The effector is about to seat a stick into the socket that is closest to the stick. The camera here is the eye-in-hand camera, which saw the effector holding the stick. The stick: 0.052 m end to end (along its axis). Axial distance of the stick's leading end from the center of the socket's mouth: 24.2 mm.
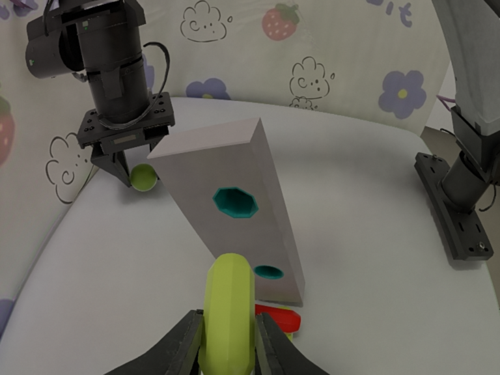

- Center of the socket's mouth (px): (235, 203)
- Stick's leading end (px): (232, 260)
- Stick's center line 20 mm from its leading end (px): (229, 302)
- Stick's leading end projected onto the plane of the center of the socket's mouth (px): (244, 219)
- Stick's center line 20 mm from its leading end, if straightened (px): (219, 302)
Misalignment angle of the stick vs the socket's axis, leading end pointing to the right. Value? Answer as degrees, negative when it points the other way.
-11
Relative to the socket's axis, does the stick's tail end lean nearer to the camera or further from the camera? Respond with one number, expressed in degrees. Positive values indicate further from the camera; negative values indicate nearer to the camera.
-7
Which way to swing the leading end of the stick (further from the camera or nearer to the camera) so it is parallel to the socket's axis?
Nearer
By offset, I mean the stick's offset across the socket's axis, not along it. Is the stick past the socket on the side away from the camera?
Yes
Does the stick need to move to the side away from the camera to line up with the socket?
No
